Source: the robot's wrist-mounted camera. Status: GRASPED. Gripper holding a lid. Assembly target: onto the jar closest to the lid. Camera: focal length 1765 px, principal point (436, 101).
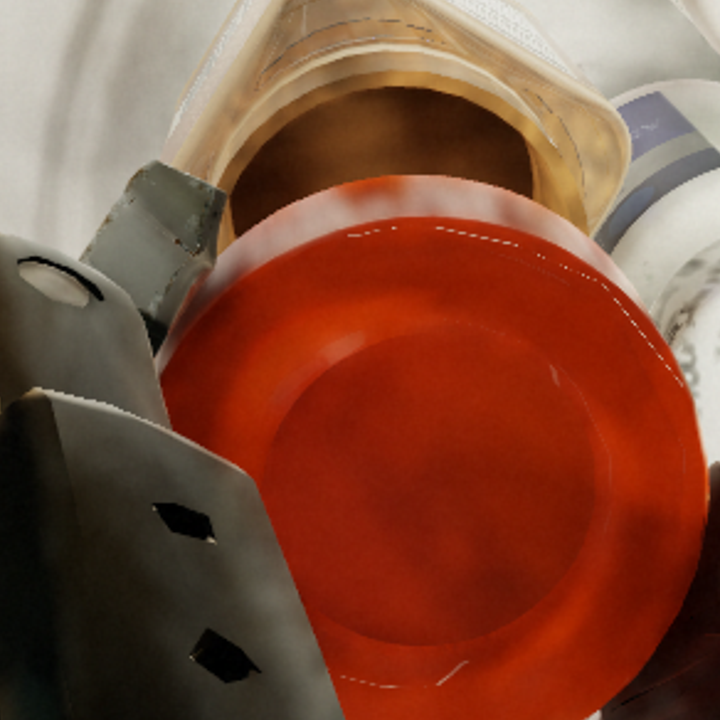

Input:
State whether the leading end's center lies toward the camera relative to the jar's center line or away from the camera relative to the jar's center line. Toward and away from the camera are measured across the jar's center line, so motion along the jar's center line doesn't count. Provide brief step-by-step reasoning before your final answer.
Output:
Leading end at (410, 438), jar at (395, 265)
Gap along the axis ≈ 21.6 mm
Pushed straight on, it lands at (398, 350)
Its miss has a component of 84.7 px away from the camera
Scale that way ≈ 10.11 px/mm
Offset = 84.7 / 10.11 = 8.4 mm
Final answer: away
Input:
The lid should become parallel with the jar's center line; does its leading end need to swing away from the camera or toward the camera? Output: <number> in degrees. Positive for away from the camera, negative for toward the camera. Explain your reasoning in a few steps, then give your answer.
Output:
Leading end at (410, 438)
10 mm back along its center line: (416, 481)
If it were straight, that would be at (416, 488)
The difference has a component of 7.3 px toward the camera
At about 12.06 px/mm, that's 7.3 / 12.06 = 0.6 mm
Its rear end leans asin(0.6 / 10) = 3° that way, so its leading end points away from the camera
Final answer: -3
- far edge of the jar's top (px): (421, 450)
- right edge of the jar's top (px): (592, 237)
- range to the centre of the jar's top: 16.7 cm
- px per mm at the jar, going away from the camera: 10.2
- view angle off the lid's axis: 19 deg
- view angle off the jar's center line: 17 deg
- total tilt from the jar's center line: 3 deg
